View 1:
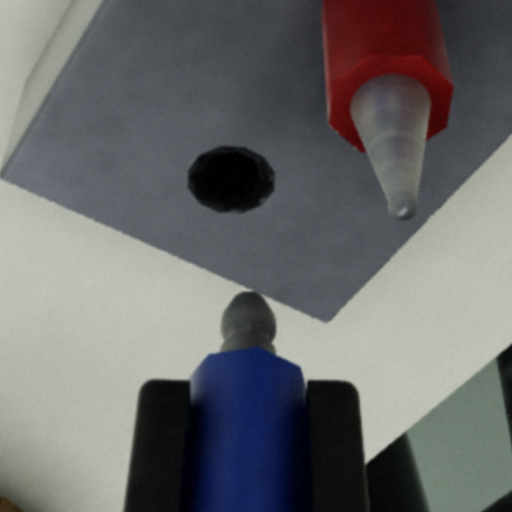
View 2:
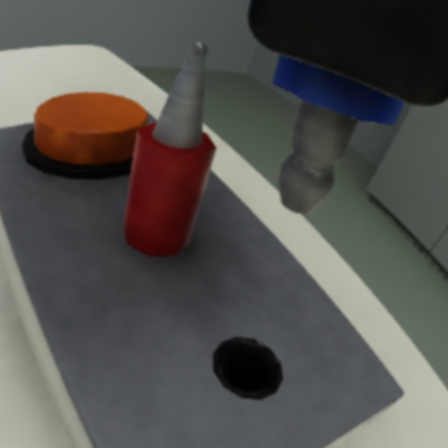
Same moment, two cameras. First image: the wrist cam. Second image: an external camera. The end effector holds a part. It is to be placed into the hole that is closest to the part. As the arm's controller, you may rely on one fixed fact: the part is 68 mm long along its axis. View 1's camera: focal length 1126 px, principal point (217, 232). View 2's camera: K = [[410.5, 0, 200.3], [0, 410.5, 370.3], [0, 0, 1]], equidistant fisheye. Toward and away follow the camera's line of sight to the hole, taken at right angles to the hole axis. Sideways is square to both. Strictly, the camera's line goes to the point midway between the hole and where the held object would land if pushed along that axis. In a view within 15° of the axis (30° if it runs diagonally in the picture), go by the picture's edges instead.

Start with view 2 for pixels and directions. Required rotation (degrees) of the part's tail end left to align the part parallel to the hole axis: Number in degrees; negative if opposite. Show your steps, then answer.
Leading end at (296, 206)
10 mm back along its center line: (316, 148)
If it were straight, that would be at (321, 151)
The difference has a component of 5.8 px left
At about 7.27 px/mm, that's 5.8 / 7.27 = 0.8 mm
Its tail end leans asin(0.8 / 10) = 5° that way, so its leading end points right
So: -5

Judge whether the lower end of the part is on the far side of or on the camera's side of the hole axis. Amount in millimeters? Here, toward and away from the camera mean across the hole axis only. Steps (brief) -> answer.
View 2: leading end at (296, 206), hole at (248, 366)
View 1: leading end at (248, 302), hole at (231, 180)
Let g be the gap along the axis, d the offset away from view 2's camera, and s the offset to the right in view 2
s ≈ -5.5 mm
In view 2 it looks 24.7 mm out along the axis: 0.63 g + 0.78 d + 0.04 s = 24.7
In view 1 it looks 3.3 mm across the axis (right is positive): 1.0 d + 0.08 s = 3.3
Solving: g = 34.9 mm, d = 3.7 mm
So: Far side, 3.7 mm
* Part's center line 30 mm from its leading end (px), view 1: (245, 459)
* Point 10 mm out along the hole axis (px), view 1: (229, 218)
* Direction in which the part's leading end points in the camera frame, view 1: [0.04, -0.61, 0.79]
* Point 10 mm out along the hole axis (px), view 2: (265, 337)
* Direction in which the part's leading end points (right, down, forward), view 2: [-0.16, 0.57, 0.80]
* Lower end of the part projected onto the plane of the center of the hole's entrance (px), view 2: (231, 342)
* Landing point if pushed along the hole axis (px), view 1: (251, 155)
